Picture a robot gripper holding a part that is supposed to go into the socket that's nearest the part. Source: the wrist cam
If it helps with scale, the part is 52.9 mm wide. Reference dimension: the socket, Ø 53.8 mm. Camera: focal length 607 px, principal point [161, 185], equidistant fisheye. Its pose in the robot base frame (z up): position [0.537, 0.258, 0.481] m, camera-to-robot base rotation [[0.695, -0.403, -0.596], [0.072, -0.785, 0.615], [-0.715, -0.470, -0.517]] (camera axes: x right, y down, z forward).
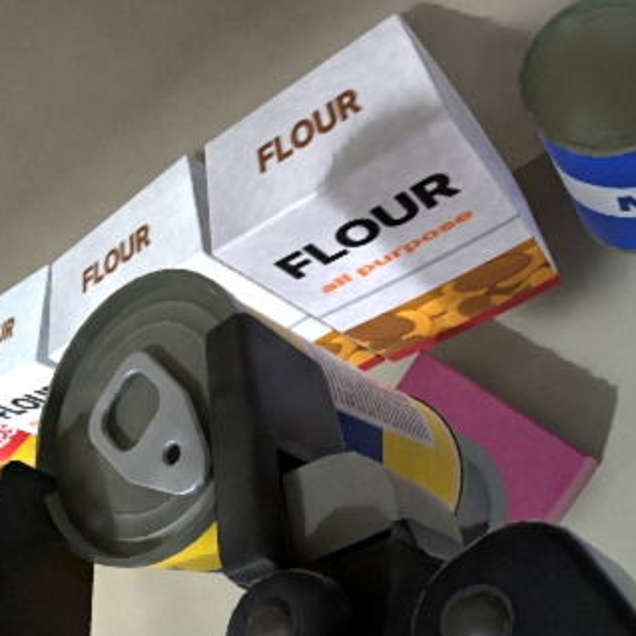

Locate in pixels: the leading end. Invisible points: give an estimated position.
[376, 485]

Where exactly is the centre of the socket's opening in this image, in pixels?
[423, 514]

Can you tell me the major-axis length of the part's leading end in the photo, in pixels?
190 px

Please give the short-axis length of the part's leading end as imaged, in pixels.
163 px

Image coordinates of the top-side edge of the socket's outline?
[438, 446]

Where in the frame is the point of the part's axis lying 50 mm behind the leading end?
[272, 458]

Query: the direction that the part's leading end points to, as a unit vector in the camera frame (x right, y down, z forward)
[0.70, 0.48, 0.52]

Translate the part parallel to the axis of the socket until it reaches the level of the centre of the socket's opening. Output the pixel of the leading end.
[460, 501]

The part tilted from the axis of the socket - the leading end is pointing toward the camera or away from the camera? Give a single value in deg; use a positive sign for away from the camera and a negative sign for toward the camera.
0.8

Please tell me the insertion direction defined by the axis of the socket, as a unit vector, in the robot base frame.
[0.00, 0.00, -1.00]

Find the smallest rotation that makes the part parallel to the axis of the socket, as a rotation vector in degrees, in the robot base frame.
[0, -1, 0]

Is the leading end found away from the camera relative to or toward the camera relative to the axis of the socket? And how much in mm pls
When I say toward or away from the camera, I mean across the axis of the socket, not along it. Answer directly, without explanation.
toward, 13.8 mm

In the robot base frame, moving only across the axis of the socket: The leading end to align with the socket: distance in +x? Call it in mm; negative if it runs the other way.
-15.3
